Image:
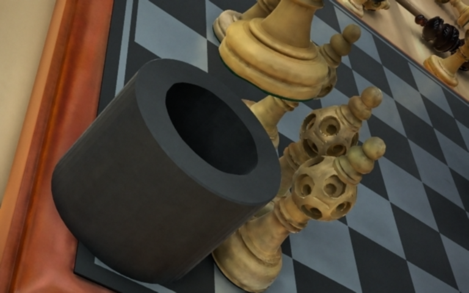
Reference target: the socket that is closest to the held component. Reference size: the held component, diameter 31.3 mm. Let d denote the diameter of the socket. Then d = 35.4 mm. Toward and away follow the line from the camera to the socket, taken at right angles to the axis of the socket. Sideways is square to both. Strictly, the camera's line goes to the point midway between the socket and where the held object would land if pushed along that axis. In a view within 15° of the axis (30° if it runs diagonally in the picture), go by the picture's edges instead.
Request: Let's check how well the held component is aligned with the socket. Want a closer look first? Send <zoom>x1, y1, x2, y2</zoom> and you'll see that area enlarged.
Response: <zoom>110, 0, 390, 280</zoom>
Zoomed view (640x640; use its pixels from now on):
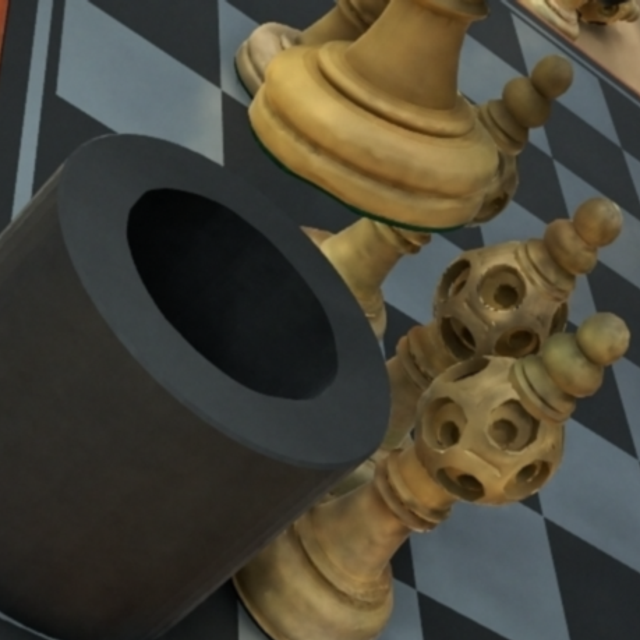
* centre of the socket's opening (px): (235, 291)
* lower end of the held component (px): (361, 166)
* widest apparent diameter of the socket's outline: 269 px
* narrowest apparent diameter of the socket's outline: 129 px
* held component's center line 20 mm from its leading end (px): (427, 23)
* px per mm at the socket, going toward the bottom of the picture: 7.6
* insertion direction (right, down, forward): [-0.64, 0.60, 0.48]
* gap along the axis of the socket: 0.025 m
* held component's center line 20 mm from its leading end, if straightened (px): (471, 57)
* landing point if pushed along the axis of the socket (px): (237, 289)

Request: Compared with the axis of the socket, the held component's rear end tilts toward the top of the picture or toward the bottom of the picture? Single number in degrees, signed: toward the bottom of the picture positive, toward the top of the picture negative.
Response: -19.3

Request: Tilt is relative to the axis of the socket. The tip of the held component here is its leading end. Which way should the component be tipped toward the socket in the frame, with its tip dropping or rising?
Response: rising

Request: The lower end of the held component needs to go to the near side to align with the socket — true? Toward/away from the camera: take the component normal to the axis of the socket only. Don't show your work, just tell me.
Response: yes
